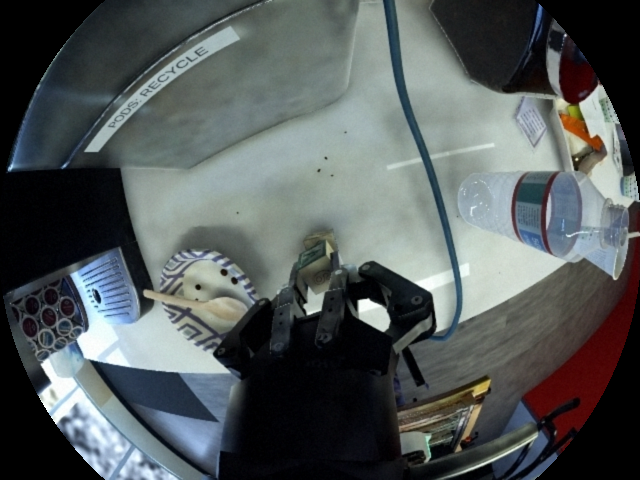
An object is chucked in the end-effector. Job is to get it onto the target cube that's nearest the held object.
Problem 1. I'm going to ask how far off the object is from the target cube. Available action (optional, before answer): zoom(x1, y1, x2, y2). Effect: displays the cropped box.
zoom(270, 190, 370, 290)
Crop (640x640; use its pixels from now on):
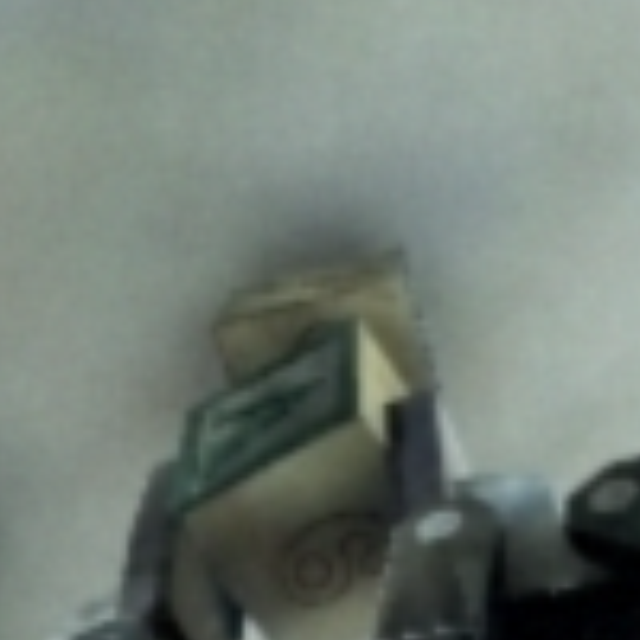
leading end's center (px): (324, 440)
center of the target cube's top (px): (333, 393)
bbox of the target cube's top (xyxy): [209, 272, 455, 509]
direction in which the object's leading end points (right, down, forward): [0.02, -0.41, 0.91]
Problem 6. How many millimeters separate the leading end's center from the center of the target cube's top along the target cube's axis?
Can't tell exactly from this far: probably 0 to 20 mm. A closer look would help.
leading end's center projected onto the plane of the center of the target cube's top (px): (326, 430)
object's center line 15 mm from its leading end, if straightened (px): (319, 472)
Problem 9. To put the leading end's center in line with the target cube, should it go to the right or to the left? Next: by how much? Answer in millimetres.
0.2 mm right
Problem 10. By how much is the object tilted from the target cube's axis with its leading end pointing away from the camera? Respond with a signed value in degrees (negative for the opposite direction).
-11
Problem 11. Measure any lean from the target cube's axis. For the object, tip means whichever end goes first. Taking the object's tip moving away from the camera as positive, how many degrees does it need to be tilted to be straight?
11°
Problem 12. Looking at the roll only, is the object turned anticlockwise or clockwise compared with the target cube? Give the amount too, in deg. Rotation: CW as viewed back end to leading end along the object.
16 degrees anticlockwise
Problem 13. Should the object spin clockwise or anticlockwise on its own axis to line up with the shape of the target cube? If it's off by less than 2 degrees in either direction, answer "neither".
clockwise
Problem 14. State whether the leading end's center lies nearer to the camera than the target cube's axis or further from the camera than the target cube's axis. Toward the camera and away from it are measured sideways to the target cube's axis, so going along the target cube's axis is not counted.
further
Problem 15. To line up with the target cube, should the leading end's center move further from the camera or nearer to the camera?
nearer
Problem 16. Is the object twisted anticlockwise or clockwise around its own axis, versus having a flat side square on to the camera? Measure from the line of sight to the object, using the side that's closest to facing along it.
anticlockwise
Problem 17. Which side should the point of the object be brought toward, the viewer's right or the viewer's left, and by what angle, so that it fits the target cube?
The viewer's right, 3°
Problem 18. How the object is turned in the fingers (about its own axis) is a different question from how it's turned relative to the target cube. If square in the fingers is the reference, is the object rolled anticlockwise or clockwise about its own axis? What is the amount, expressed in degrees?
8 degrees anticlockwise
